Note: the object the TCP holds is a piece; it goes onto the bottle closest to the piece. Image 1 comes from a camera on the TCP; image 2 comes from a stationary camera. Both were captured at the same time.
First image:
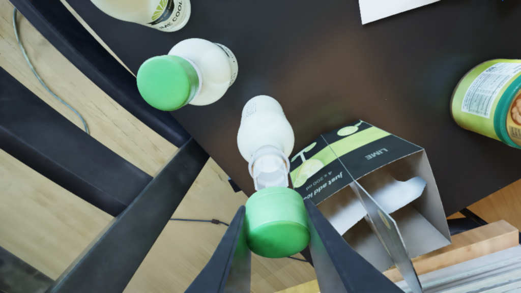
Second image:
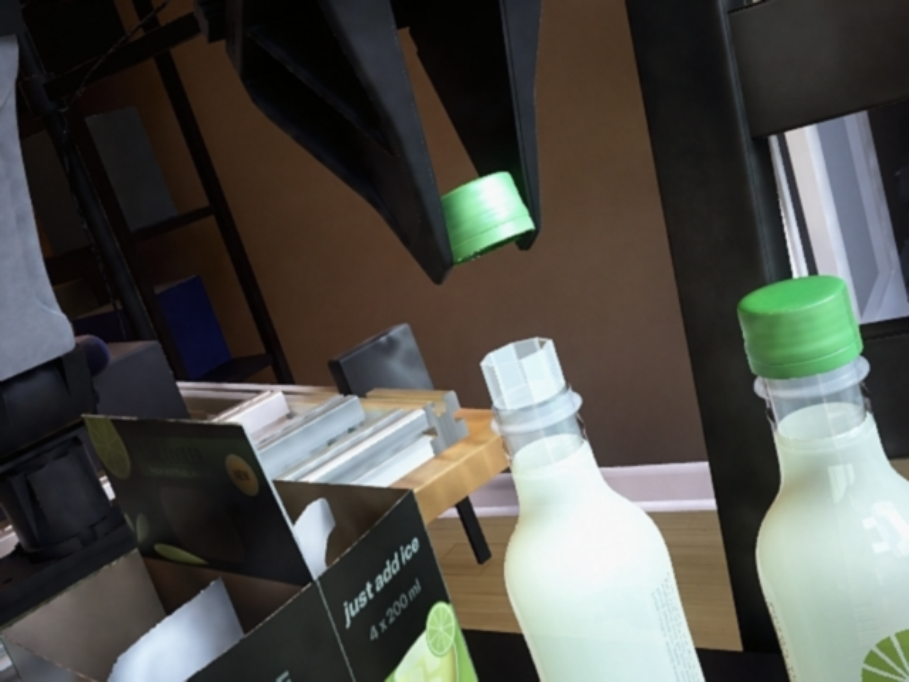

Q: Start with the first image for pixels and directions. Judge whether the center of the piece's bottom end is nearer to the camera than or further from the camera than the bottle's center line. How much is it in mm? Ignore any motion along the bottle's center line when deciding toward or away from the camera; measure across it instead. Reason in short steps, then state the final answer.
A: The first image: leading end at (274, 207), bottle at (271, 181)
The second image: leading end at (490, 248), bottle at (515, 351)
Let g be the gap along the axis, d the offset away from the first image's camera, and s the offset to the right in the first image
s ≈ 0.1 mm
In the first image it looks 11.2 mm out along the axis: 0.51 g + 0.86 d = 11.2
In the second image it looks 27.7 mm out along the axis: 0.96 g + 0.24 d - 0.11 s = 27.7
Solving: g = 30.1 mm, d = -4.8 mm
Answer: 4.8 mm nearer
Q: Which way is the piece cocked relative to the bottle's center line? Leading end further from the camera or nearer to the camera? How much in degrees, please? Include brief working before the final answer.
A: If it were straight, the piece would be seen about 37° from end-on
It's seen about 50° from end-on
Its back end leans 50 - 37 = 13° further from the camera, so its leading end points nearer to the camera
Answer: 13 degrees nearer
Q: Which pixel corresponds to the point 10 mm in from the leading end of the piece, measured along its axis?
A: (277, 226)
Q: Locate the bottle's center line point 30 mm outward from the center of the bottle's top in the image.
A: (275, 215)
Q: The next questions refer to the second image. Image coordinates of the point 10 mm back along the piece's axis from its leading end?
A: (475, 213)
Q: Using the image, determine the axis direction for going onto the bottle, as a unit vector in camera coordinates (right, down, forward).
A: [0.31, 0.92, 0.24]
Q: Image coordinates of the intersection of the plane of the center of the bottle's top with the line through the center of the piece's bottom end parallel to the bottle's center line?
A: (523, 353)
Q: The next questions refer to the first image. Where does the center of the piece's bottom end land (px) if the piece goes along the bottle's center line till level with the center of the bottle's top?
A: (270, 174)
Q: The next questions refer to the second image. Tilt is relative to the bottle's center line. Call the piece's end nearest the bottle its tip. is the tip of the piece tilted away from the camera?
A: no
